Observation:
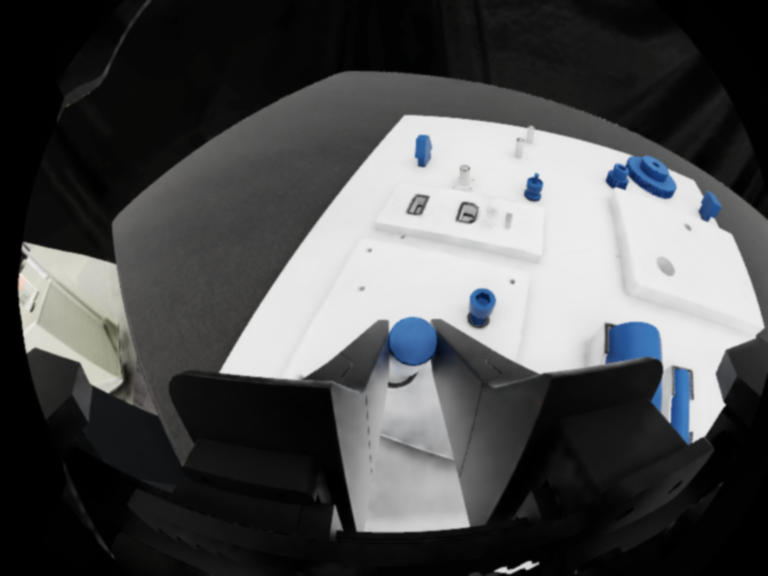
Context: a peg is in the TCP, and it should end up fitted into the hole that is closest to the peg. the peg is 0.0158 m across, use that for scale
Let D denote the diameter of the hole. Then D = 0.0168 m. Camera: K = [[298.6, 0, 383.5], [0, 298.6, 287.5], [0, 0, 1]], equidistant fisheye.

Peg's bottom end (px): [405, 360]
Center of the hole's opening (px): [396, 367]
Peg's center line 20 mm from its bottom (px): [407, 354]
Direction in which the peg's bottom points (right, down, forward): [0.02, 0.36, 0.93]
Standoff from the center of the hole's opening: 5 mm
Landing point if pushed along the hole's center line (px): [406, 363]

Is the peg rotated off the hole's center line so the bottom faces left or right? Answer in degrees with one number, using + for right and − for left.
-4

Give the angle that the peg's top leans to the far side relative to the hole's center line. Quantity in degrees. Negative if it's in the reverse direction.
-16
